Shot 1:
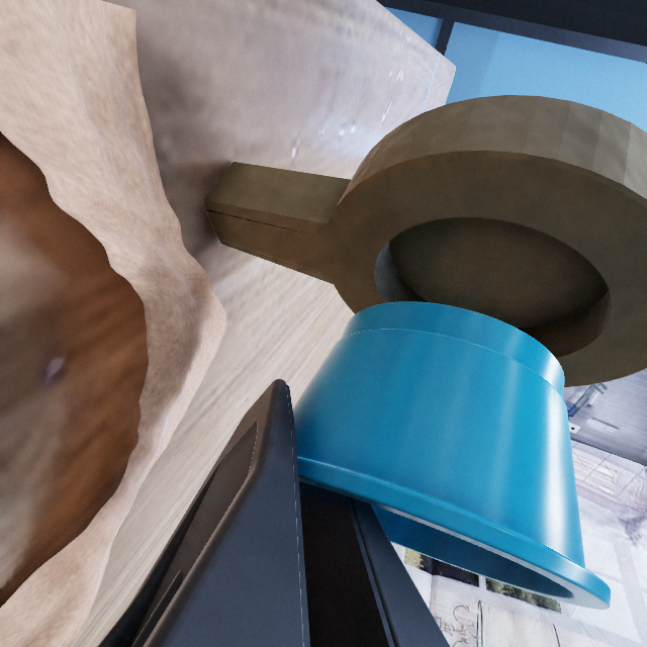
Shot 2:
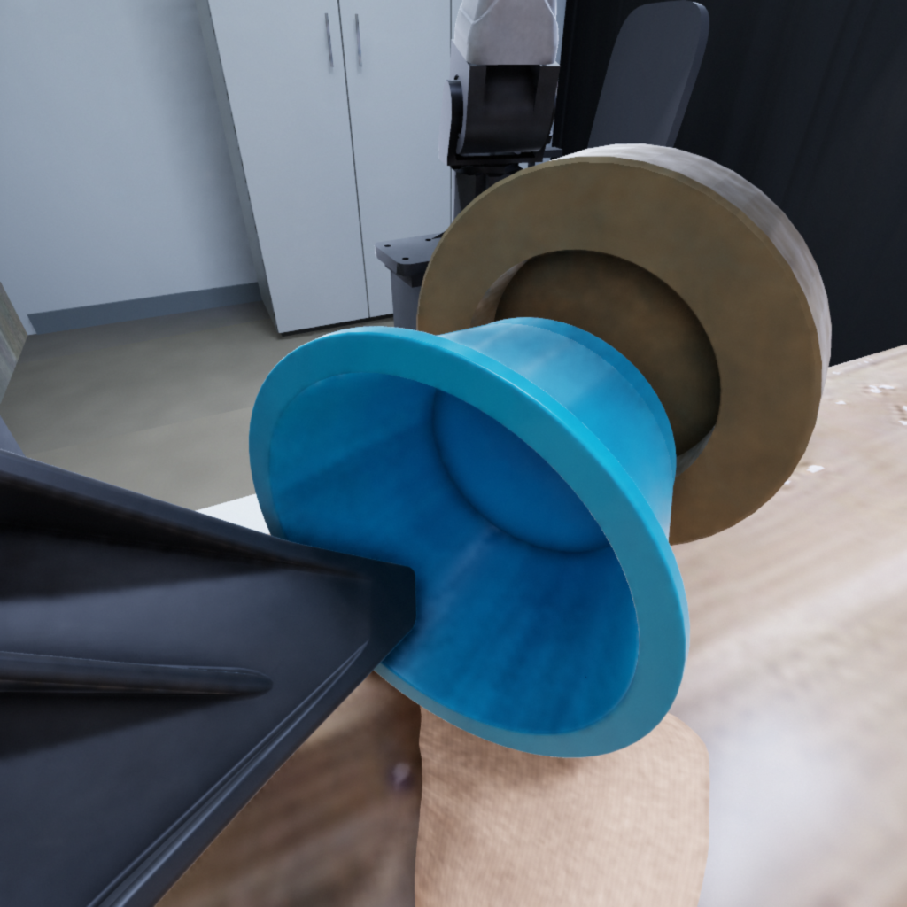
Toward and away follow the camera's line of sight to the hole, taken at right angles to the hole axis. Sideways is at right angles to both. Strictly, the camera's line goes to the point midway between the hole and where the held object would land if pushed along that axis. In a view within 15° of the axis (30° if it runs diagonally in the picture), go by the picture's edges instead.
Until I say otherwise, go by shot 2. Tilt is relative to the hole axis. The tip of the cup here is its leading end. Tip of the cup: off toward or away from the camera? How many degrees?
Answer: Away, 3.3°
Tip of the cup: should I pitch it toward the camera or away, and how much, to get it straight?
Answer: Toward, 3.3°
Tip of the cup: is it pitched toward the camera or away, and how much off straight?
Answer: Away, 3.3°
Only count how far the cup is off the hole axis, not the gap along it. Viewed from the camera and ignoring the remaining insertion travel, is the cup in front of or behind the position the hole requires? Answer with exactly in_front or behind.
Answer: behind
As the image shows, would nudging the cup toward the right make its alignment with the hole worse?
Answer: Yes
